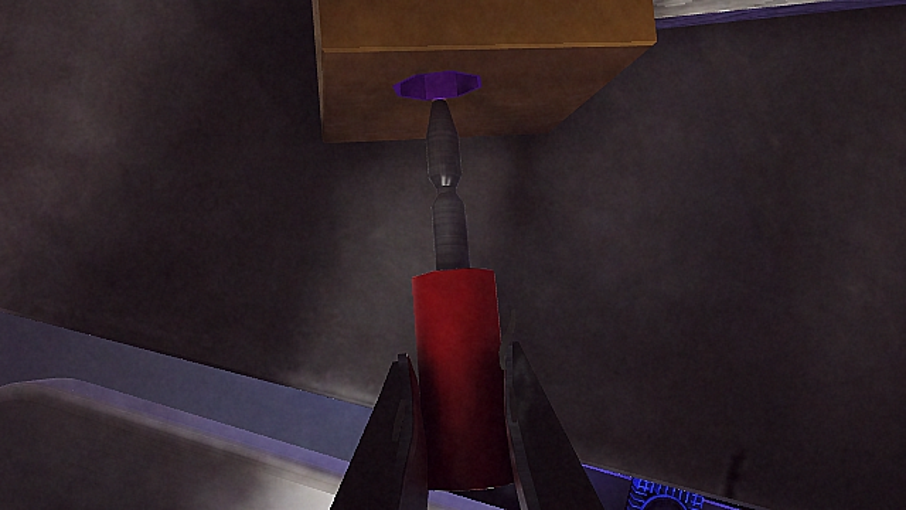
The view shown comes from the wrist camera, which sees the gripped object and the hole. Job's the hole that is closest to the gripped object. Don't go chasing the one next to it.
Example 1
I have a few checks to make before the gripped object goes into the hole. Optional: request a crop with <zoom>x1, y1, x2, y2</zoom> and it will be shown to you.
<zoom>240, 0, 670, 430</zoom>
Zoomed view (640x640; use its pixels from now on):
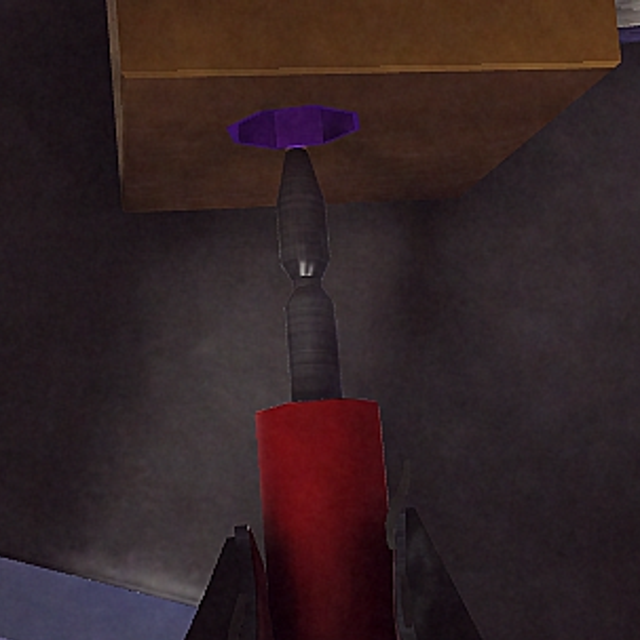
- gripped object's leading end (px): (296, 150)
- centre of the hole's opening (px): (294, 128)
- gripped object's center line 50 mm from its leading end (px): (331, 564)
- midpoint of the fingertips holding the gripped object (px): (328, 542)
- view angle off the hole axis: 72.7°
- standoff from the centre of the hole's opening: 5 mm
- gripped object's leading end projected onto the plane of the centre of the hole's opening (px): (292, 108)
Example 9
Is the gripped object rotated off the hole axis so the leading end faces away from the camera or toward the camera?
away
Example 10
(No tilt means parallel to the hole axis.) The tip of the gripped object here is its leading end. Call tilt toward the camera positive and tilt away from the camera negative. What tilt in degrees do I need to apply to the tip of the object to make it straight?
+7.0°
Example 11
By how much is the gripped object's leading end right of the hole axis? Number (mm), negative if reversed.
0
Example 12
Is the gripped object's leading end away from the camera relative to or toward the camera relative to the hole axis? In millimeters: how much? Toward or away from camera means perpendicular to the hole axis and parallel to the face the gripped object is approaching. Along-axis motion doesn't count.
toward, 8 mm
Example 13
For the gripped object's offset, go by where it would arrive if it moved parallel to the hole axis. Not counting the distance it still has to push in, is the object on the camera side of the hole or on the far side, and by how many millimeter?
On the camera side, 8 mm.
